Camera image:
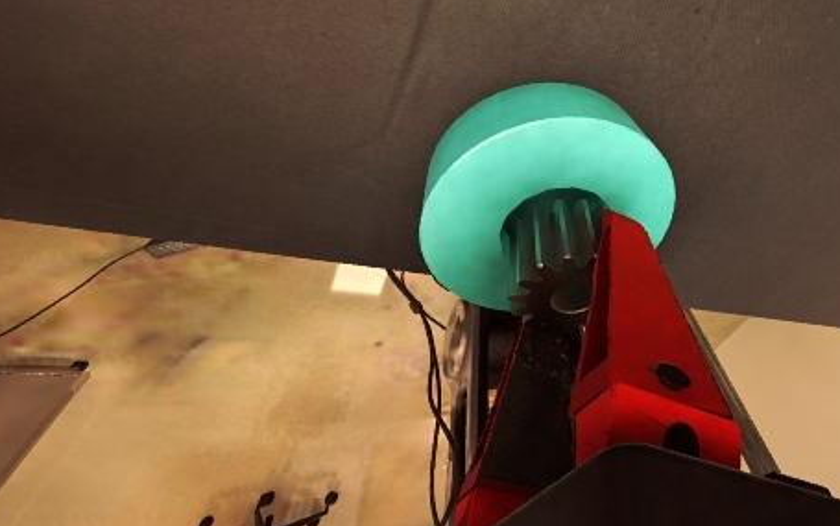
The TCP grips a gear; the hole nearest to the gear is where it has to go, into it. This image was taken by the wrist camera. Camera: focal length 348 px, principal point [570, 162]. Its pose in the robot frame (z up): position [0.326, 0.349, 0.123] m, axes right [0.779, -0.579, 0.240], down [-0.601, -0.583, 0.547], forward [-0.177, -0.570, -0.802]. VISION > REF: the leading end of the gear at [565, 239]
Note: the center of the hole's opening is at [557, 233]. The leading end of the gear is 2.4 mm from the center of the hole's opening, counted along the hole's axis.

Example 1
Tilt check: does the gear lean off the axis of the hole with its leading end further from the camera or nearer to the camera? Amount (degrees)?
0 degrees
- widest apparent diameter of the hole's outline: 115 px
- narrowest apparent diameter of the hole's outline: 80 px
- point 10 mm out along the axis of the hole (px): [563, 253]
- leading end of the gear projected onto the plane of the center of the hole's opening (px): [564, 235]
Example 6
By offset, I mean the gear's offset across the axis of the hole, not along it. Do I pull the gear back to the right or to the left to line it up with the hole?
left
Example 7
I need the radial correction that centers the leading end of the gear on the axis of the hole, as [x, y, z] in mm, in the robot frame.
[-1.1, 2.8, 0.0]
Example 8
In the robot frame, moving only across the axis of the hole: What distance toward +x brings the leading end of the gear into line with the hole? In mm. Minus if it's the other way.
-1
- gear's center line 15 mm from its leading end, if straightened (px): [575, 271]
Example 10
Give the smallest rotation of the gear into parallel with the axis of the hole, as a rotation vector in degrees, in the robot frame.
[3, 6, 0]
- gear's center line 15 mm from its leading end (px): [570, 272]
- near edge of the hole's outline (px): [544, 190]
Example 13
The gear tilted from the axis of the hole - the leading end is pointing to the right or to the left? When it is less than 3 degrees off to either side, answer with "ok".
right
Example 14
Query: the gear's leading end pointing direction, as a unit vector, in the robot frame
[0.11, -0.05, -0.99]
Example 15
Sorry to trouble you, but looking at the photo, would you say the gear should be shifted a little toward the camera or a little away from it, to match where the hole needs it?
toward
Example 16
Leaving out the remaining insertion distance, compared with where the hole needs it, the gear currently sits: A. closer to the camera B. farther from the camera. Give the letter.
B
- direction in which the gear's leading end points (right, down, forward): [-0.13, -0.58, 0.81]
